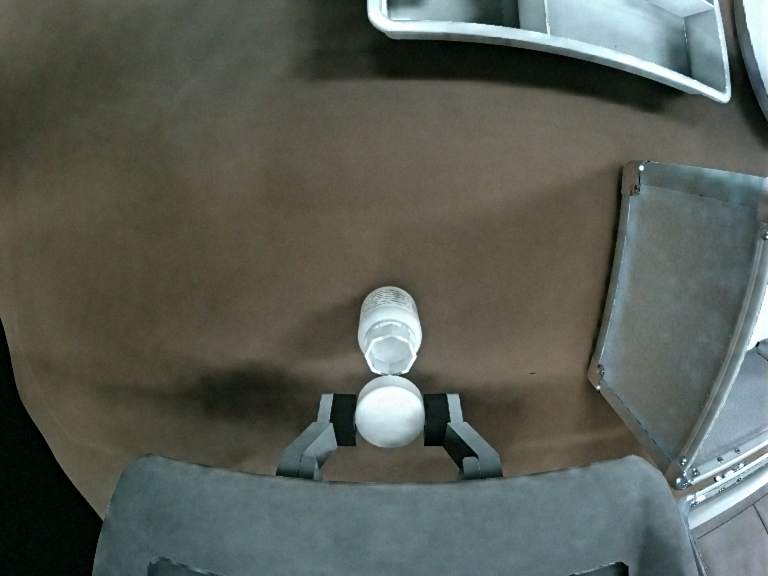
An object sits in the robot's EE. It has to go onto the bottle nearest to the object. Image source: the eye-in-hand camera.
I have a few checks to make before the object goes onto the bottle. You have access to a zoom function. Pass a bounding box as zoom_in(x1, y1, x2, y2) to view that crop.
zoom_in(330, 320, 480, 470)
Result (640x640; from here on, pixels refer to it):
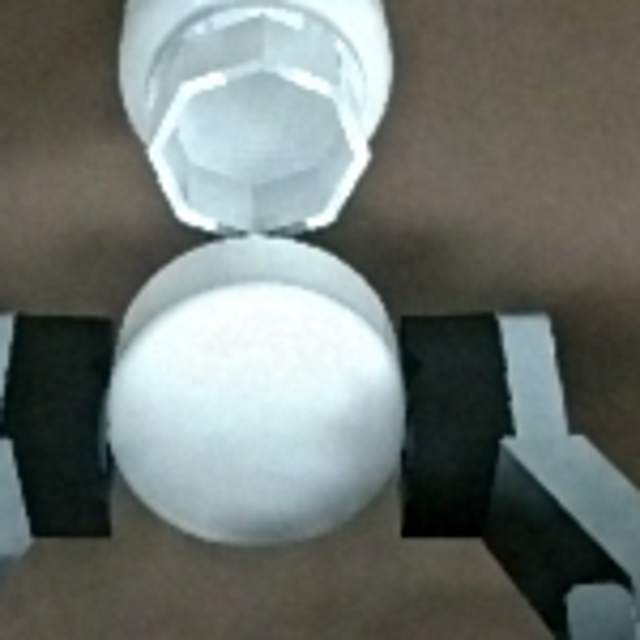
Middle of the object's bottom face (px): (256,364)
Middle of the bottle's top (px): (258,155)
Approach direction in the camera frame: [0.00, -0.34, 0.94]
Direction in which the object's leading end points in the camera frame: [0.01, -0.11, 0.99]
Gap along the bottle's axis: 17.1 mm
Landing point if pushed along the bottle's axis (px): (253,271)
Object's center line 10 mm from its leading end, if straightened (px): (258,425)

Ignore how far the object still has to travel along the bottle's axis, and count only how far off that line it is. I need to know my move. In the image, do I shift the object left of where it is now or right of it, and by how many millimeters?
Right of it, 1.0 mm

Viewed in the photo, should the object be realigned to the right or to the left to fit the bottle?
Right

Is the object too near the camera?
No

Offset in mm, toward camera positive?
-15.7 mm

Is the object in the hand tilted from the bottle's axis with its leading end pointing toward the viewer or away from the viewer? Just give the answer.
Away

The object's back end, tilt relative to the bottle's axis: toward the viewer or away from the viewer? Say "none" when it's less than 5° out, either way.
Toward
